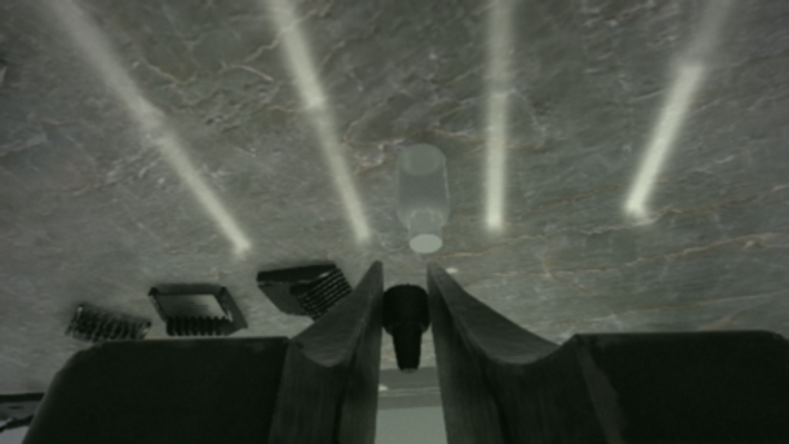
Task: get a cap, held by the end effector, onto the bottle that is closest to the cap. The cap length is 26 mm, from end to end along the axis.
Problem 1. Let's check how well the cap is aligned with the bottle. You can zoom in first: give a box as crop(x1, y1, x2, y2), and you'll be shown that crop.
crop(290, 170, 510, 390)
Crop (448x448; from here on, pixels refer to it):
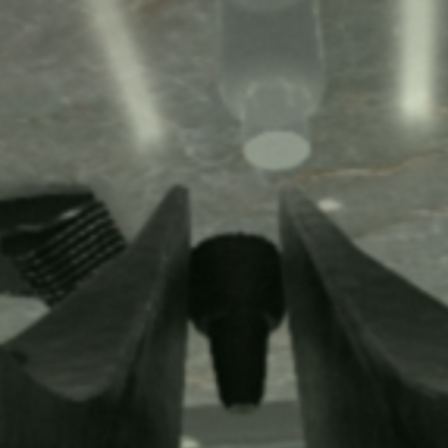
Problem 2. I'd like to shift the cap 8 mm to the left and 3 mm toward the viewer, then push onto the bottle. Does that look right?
No. That move goes the wrong way. Move the cap 8 mm to the right and 3 mm toward the viewer. Then slide it straight on.
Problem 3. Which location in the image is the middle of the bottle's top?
[276, 150]
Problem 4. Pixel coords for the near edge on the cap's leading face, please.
[232, 232]
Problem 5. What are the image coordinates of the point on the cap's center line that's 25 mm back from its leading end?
[242, 406]
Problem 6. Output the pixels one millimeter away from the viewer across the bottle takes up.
3.3
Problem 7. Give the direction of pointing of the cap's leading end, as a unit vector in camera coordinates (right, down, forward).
[-0.03, -0.77, 0.64]
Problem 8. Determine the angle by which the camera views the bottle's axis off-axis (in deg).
54°
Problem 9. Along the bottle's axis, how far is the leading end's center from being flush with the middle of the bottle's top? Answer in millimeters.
19 mm
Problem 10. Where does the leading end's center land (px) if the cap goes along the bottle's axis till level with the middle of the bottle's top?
[232, 162]
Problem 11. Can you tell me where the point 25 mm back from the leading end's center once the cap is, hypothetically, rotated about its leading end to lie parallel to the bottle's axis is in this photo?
[237, 407]
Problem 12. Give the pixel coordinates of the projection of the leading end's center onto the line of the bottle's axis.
[282, 245]
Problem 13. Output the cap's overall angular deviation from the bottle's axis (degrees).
2°
